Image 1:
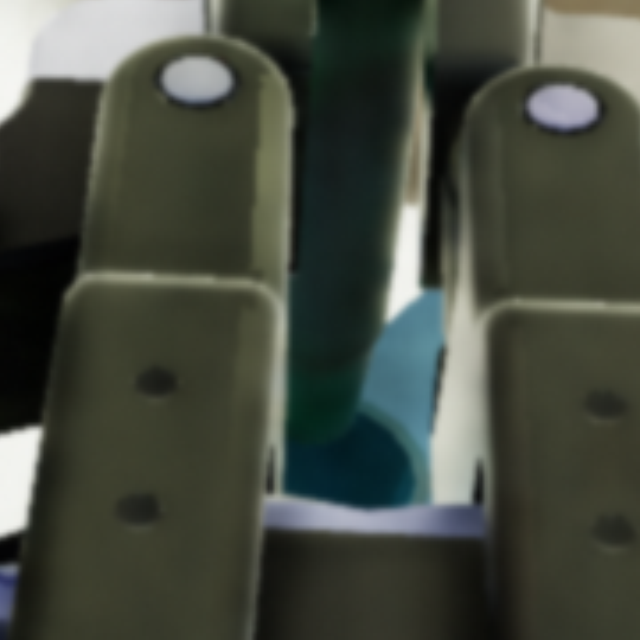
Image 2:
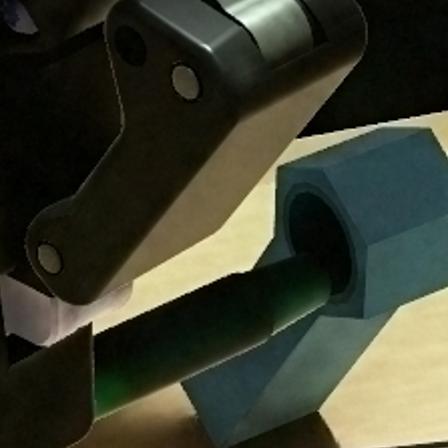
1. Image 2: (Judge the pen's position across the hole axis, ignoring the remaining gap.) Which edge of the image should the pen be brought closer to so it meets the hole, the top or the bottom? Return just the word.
top
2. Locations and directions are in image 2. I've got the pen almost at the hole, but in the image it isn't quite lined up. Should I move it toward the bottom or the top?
top
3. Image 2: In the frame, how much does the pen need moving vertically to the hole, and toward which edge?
4.7 mm, toward the top edge
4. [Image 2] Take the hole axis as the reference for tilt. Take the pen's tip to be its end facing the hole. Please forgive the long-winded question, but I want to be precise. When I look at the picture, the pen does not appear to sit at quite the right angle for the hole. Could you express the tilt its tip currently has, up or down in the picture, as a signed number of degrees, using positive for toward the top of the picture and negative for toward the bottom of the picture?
+2°
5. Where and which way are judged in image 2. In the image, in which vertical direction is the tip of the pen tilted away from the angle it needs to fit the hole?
Up
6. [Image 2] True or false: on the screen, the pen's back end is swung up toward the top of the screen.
False
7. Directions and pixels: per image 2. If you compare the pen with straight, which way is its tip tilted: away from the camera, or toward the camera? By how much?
Away from the camera, 9 degrees
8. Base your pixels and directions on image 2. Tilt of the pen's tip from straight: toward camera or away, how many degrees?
Away, 9°
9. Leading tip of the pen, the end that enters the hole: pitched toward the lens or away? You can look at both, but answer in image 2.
Away
